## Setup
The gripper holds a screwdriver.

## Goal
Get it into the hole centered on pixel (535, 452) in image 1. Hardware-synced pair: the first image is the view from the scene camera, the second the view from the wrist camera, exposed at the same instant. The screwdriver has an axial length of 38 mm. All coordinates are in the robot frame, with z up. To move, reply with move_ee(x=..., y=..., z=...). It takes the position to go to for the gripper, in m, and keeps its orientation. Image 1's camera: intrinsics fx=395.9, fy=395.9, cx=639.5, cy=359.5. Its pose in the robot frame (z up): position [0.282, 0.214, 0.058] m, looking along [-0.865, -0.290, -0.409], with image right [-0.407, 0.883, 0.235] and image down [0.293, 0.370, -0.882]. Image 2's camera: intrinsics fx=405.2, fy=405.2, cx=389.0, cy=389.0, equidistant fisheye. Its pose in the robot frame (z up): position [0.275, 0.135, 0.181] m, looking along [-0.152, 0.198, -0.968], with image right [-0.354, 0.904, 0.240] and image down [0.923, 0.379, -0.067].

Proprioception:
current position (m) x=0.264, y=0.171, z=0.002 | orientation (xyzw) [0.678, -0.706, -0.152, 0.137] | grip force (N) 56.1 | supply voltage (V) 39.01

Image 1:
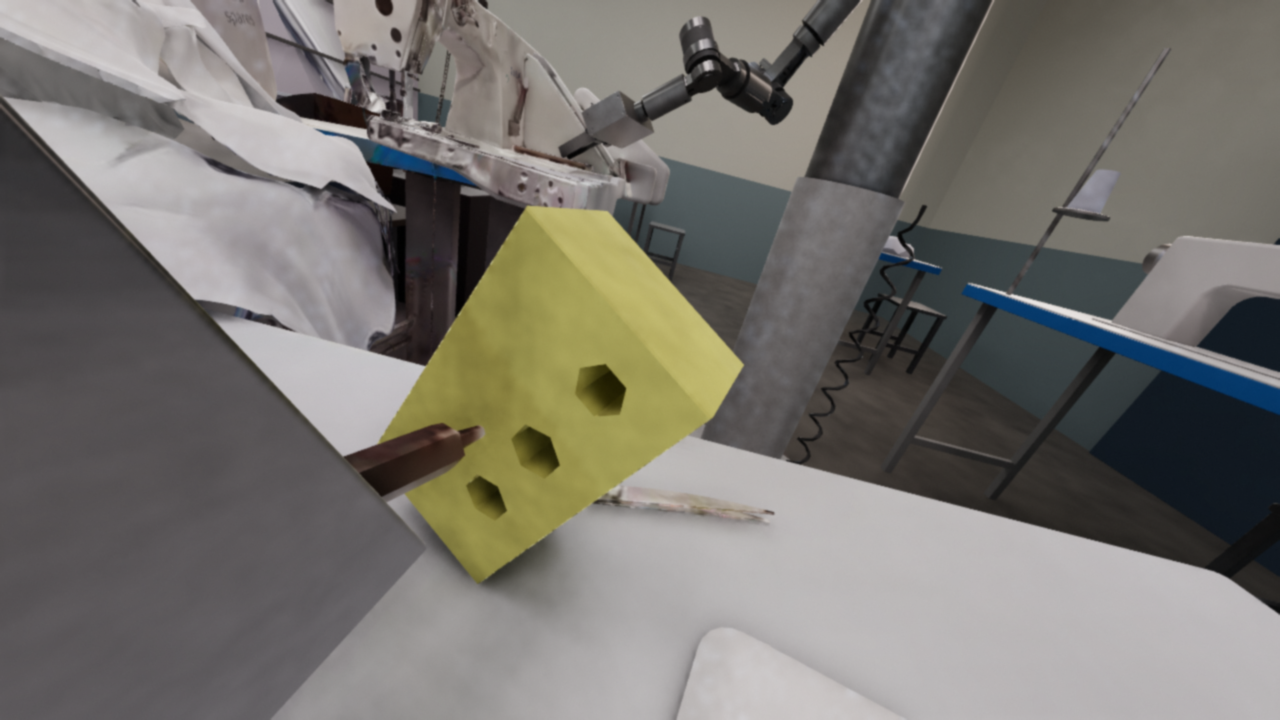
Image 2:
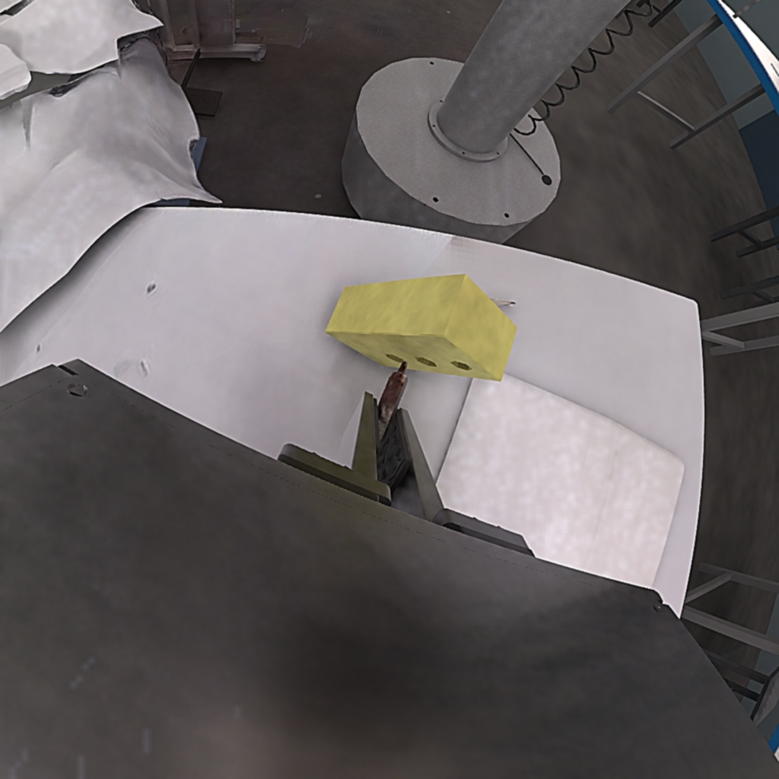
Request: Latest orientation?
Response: [0.678, -0.706, -0.152, 0.137]

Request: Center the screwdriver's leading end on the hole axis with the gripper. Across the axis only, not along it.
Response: move_ee(x=0.264, y=0.180, z=0.000)
